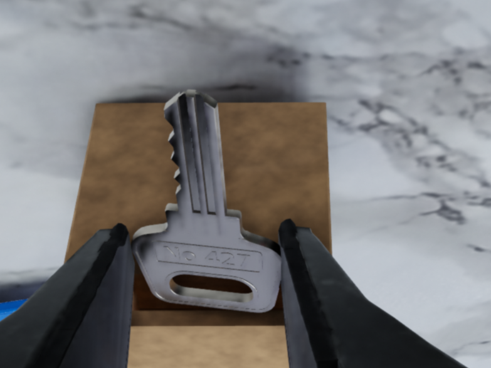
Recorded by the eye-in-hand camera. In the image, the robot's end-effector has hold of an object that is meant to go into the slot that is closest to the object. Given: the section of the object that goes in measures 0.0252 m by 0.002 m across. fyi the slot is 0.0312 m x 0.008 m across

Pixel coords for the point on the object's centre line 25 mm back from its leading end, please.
(203, 215)
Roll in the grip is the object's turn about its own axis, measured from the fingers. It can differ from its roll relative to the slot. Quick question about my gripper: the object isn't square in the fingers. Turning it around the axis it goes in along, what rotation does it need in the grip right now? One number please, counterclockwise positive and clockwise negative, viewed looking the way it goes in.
11°
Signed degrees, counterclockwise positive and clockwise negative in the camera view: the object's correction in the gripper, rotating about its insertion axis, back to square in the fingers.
11°
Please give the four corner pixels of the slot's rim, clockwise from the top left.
(128, 273), (295, 273), (295, 310), (123, 310)
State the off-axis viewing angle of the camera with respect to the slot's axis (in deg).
33
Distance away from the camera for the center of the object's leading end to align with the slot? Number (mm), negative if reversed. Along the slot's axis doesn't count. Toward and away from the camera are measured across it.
4
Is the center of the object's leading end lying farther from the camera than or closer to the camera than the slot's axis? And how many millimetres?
4 mm closer
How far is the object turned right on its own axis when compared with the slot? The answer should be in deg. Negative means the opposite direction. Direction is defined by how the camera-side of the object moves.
-8
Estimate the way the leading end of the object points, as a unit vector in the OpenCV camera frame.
[0.00, 0.67, 0.75]
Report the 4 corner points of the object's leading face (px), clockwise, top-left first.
(158, 292), (272, 305), (271, 315), (156, 302)
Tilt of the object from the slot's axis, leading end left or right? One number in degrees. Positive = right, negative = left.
0
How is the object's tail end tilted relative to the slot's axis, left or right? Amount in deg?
0°
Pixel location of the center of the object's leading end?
(214, 303)
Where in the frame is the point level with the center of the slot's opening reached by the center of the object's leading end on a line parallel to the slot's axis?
(215, 309)
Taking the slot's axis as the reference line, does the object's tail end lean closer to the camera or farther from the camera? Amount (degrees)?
1° farther
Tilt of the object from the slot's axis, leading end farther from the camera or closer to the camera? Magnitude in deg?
1° closer
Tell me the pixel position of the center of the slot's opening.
(210, 291)
